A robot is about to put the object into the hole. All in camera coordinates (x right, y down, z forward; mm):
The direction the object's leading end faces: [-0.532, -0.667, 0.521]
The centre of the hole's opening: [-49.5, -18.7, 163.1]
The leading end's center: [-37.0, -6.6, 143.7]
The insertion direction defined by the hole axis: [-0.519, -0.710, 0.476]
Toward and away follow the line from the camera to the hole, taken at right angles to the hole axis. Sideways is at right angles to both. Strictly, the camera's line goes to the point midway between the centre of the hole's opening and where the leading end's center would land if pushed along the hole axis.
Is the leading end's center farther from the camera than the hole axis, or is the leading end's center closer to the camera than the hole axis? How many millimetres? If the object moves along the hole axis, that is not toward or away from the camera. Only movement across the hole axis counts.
9.3 mm closer
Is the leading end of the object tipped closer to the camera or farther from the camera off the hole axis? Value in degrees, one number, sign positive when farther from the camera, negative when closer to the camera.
+3.4
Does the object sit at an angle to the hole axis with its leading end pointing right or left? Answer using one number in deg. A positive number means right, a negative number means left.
-1.3
